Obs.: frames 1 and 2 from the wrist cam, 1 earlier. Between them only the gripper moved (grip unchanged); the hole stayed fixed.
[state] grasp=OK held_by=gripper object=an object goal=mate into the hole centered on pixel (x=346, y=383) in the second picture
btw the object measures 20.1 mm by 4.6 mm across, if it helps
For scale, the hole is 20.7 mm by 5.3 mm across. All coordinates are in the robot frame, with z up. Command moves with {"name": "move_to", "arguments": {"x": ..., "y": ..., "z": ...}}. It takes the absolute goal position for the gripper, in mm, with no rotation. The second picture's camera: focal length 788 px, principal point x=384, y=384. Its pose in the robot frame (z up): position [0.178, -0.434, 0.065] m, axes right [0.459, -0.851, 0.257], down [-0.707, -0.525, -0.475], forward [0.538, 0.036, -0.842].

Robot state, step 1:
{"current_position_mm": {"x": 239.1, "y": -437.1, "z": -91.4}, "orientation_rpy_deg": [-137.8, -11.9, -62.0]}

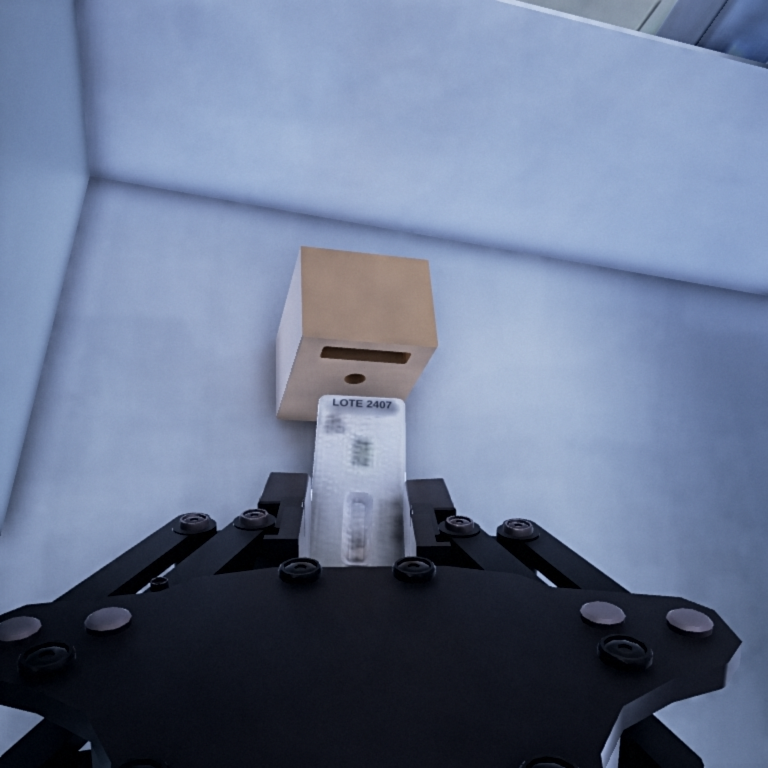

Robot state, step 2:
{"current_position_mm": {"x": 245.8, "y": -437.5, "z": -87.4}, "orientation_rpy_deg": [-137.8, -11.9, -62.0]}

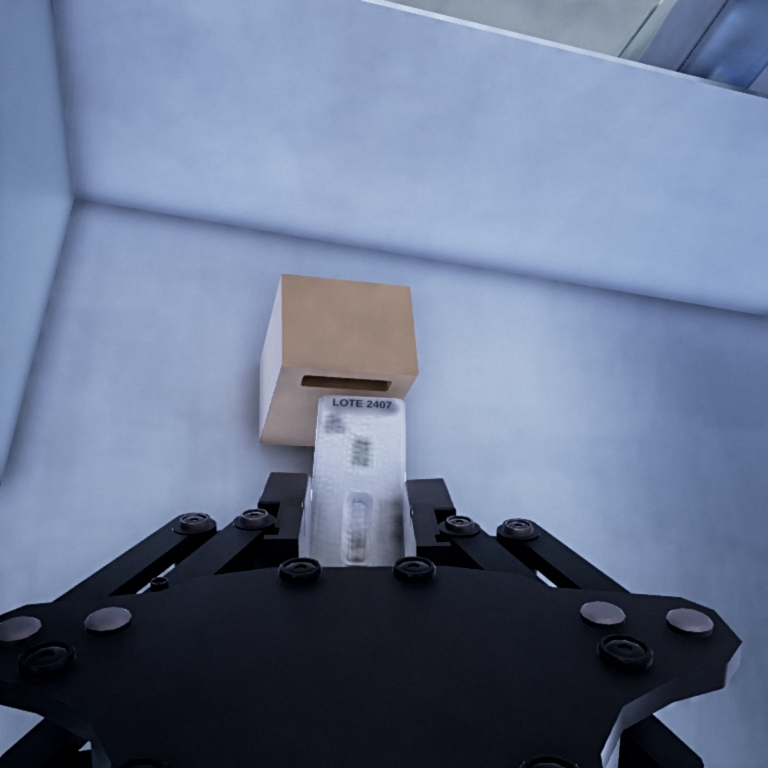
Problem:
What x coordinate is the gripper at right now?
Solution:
245.8
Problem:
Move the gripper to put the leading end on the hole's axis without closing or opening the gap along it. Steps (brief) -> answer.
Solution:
Now at {"x": 245.8, "y": -437.5, "z": -87.4}
Move by {"x": -2.5, "y": 4.0, "z": 4.8}
x: 245.8 - 2.5 = 243.3
y: -437.5 + 4.0 = -433.5
z: -87.4 + 4.8 = -82.6
=> {"name": "move_to", "arguments": {"x": 243.3, "y": -433.5, "z": -82.6}}
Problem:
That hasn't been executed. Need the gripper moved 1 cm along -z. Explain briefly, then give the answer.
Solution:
Now at {"x": 245.8, "y": -437.5, "z": -87.4}
Move by {"x": 0.0, "y": 0.0, "z": -10.0}
x: 245.8 + 0.0 = 245.8
y: -437.5 + 0.0 = -437.5
z: -87.4 - 10.0 = -97.4
=> {"name": "move_to", "arguments": {"x": 245.8, "y": -437.5, "z": -97.4}}
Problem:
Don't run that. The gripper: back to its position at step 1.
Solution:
{"name": "move_to", "arguments": {"x": 239.1, "y": -437.1, "z": -91.4}}
